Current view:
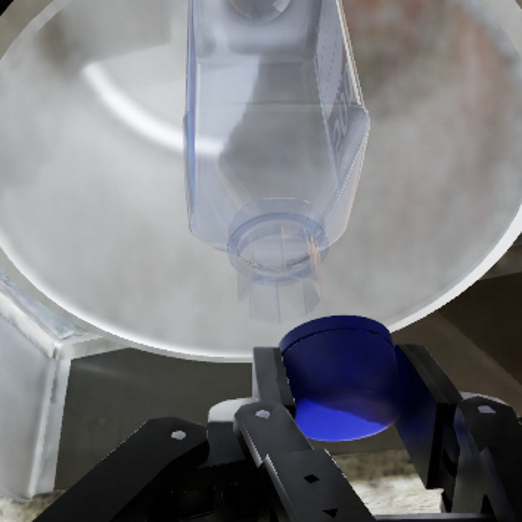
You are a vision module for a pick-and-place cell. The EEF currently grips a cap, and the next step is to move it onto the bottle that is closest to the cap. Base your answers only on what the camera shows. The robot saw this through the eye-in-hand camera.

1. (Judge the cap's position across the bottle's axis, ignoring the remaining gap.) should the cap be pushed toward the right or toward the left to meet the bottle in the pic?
toward the left
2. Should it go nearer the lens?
No
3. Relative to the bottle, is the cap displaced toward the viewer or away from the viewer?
Toward the viewer
